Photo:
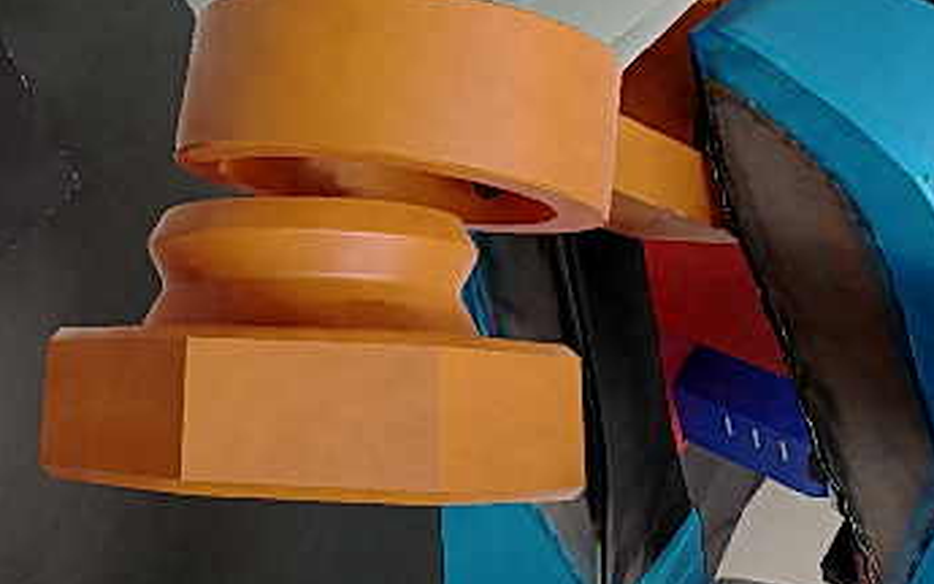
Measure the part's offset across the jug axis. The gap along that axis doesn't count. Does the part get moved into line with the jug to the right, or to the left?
right

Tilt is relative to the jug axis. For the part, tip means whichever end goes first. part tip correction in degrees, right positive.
7

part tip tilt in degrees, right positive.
-7

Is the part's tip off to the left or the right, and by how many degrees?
The left, 7°
